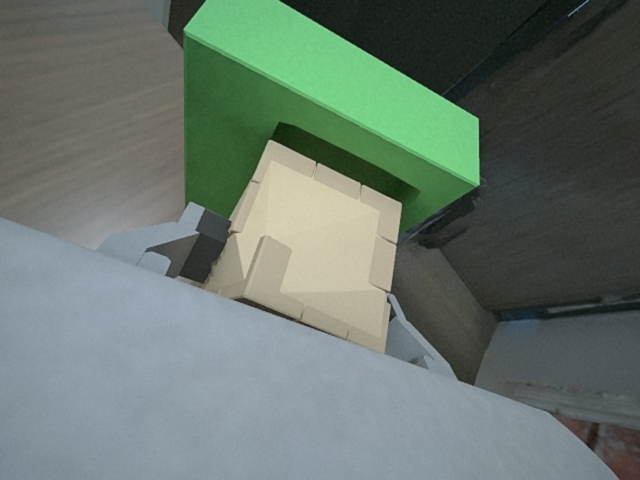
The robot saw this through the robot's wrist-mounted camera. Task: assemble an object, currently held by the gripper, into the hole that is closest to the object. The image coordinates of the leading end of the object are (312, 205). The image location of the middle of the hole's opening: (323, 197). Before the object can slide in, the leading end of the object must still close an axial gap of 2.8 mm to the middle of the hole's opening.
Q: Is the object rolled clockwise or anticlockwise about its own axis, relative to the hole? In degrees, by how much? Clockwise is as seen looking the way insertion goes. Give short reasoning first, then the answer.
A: Across its leading end, its midline runs from (253, 179) to (366, 229)
Matched to the hole, that would run from (252, 180) to (366, 229)
So it's rolled about 1° clockwise
Answer: clockwise, 1°
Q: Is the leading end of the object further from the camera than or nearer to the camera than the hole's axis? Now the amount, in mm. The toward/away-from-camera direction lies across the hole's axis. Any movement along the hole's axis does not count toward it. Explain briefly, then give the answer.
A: Leading end at (312, 205), hole at (323, 197)
Gap along the axis ≈ 2.8 mm
Pushed straight in, it lands at (314, 200)
Its miss has a component of 5.9 px further from the camera
Scale that way ≈ 1.32 px/mm
Offset = 5.9 / 1.32 = 4.5 mm
Answer: further, 4.5 mm
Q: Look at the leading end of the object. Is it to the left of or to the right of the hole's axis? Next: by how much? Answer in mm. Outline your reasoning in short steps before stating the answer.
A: Leading end at (312, 205), hole at (323, 197)
Gap along the axis ≈ 2.8 mm
Pushed straight in, it lands at (314, 200)
Its miss has a component of 8.2 px to the left
Scale that way ≈ 2.31 px/mm
Offset = 8.2 / 2.31 = 3.5 mm
Answer: left, 3.5 mm
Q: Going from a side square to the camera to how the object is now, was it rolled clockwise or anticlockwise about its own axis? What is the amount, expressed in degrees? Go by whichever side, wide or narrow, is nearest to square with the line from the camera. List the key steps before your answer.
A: Across its leading end, its midline runs from (253, 179) to (366, 229)
Square to the camera, that would run from (251, 187) to (372, 223)
So it's rolled about 13° clockwise
Answer: clockwise, 13°
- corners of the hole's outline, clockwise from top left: (275, 115), (427, 190), (352, 246), (245, 202)
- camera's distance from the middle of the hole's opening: 13.2 cm
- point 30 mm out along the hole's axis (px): (306, 259)
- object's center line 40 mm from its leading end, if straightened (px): (287, 292)
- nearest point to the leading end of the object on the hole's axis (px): (322, 202)
